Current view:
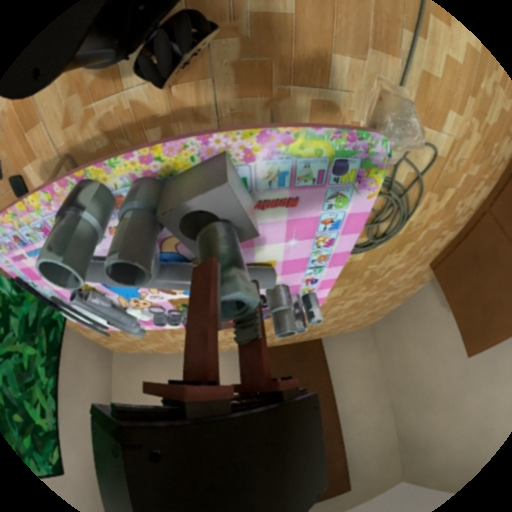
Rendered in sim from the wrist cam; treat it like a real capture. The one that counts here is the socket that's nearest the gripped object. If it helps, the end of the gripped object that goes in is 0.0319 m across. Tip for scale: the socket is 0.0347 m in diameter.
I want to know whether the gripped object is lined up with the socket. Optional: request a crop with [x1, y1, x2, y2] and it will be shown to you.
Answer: [140, 150, 300, 310]
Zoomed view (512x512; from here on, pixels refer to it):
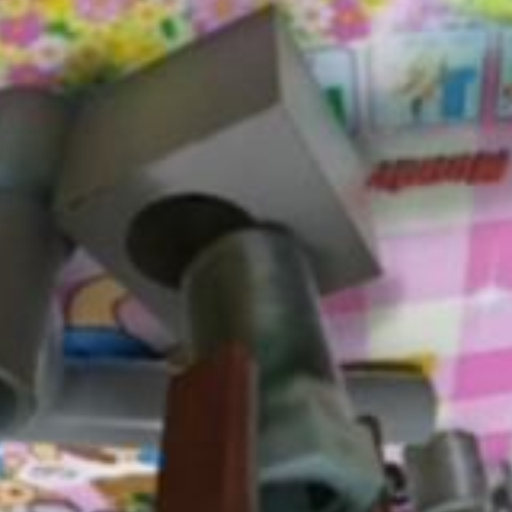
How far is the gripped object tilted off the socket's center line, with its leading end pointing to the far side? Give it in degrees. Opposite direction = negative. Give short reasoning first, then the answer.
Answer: Leading end at x=245, y=280
50 mm back along its center line: x=279, y=448
If it were straight, that would be at x=254, y=463
The difference has a component of 12.2 px to the near side
At about 2.24 px/mm, that's 12.2 / 2.24 = 5.4 mm
Its rear end leans asin(5.4 / 50) = 6° that way, so its leading end points to the far side
=> 6
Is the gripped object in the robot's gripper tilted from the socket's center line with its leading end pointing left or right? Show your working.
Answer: Leading end at x=245, y=280
50 mm back along its center line: x=279, y=448
If it were straight, that would be at x=254, y=463
The difference has a component of 24.2 px right
At about 4.89 px/mm, that's 24.2 / 4.89 = 4.9 mm
Its rear end leans asin(4.9 / 50) = 6° that way, so its leading end points left
=> left
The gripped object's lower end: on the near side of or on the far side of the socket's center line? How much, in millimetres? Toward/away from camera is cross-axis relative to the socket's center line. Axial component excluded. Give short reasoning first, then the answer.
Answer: Leading end at x=245, y=280, socket at x=194, y=245
Gap along the axis ≈ 7.3 mm
Pushed straight in, it lands at x=245, y=259
Its miss has a component of 13.5 px to the far side
Scale that way ≈ 2.76 px/mm
Offset = 13.5 / 2.76 = 4.9 mm
=> 4.9 mm to the far side
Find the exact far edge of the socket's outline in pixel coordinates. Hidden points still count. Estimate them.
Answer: x=195, y=291
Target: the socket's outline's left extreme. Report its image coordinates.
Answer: x=125, y=246
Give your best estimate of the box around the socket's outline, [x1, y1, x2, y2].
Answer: [124, 193, 263, 291]
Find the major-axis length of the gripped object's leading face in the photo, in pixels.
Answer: 128
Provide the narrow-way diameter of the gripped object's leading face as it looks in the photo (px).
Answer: 94
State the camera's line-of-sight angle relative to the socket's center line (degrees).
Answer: 46
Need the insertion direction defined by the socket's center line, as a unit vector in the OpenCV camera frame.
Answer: [-0.14, -0.80, 0.58]
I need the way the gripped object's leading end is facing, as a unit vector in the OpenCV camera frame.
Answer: [-0.25, -0.73, 0.64]
